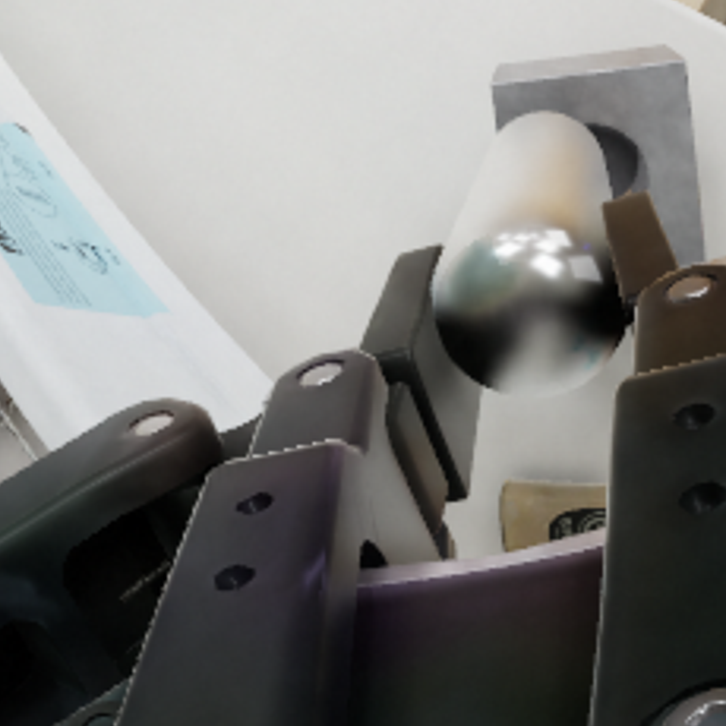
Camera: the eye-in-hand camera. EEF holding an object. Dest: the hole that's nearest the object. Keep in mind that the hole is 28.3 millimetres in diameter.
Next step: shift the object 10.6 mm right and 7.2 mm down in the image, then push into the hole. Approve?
Yes. It's already straight, so go ahead.
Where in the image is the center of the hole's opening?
(589,182)
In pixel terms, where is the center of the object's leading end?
(545,168)
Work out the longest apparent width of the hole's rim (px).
120 px
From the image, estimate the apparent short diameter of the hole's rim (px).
114 px
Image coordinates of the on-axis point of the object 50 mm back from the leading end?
(538,231)
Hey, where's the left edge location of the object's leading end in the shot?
(486,168)
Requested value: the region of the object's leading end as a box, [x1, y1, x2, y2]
[486, 111, 604, 224]
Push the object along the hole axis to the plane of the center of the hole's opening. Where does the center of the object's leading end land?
(545,152)
